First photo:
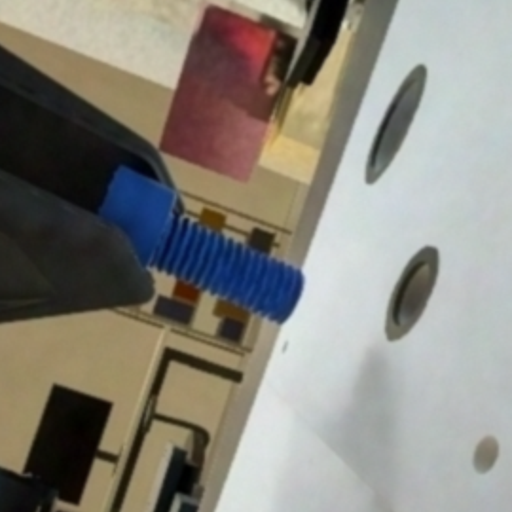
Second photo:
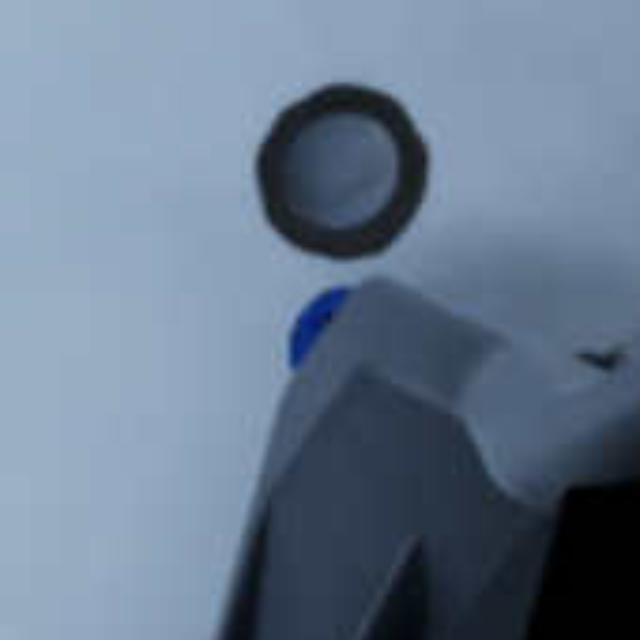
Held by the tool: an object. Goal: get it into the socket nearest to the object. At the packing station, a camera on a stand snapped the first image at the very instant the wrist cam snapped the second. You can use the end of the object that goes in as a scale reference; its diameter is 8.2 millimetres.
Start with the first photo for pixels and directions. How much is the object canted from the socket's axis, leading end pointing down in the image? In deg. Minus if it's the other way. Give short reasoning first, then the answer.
Leading end at (291, 298)
20 mm back along its center line: (159, 238)
If it were straight, that would be at (154, 250)
The difference has a component of 12.7 px up in the image
At about 7.56 px/mm, that's 12.7 / 7.56 = 1.7 mm
Its rear end leans asin(1.7 / 20) = 5° that way, so its leading end points down in the image
Answer: 5
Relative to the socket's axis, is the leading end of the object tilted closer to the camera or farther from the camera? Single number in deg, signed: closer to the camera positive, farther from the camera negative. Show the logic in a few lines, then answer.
If it were straight, the object would be seen about 79° from end-on
It's seen about 73° from end-on
Its rear end leans 79 - 73 = 6° closer to the camera, so its leading end points farther from the camera
Answer: -6
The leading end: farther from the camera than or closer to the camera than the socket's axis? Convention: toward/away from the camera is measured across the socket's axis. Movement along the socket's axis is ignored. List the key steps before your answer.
The first photo: leading end at (291, 298), socket at (410, 293)
The second photo: leading end at (345, 345), socket at (342, 173)
Let g be the gap along the axis, d the offset away from the first photo's camera, and s the offset downward in the first photo
s ≈ 5.9 mm
In the first photo it looks 14.5 mm out along the axis: 0.93 g + 0.36 d - 0.01 s = 14.5
In the second photo it looks -7.6 mm across the axis (right is positive): -0.99 d - 0.17 s = -7.6
Solving: g = 13.1 mm, d = 6.7 mm
Answer: Farther
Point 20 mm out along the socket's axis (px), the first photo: (265, 240)
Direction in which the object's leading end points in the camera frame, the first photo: [0.90, 0.37, 0.22]
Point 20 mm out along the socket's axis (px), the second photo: (410, 248)
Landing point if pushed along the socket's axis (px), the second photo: (306, 289)
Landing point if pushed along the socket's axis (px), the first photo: (376, 328)
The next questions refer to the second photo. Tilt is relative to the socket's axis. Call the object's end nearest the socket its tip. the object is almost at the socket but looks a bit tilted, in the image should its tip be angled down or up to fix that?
its tip should be angled up.
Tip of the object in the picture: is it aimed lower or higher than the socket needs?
lower
